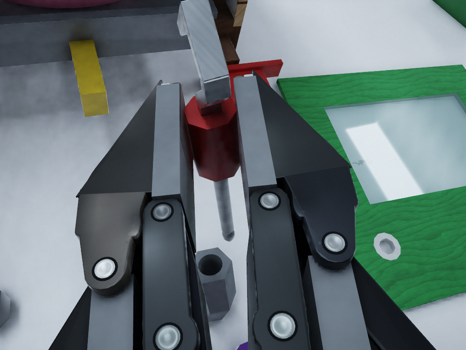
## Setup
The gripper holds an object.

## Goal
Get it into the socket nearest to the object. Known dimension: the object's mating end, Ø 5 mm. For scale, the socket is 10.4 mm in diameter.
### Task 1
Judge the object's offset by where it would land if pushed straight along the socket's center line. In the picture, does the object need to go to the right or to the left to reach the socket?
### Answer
It needs to go to the left.
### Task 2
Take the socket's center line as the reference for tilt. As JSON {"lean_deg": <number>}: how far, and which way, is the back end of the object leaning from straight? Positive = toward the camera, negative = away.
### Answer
{"lean_deg": 7}
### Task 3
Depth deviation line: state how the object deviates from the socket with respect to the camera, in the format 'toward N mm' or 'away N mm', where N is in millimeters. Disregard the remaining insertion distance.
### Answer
away 3.2 mm
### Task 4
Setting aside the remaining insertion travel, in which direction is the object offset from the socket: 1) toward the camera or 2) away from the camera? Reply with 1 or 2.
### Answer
2
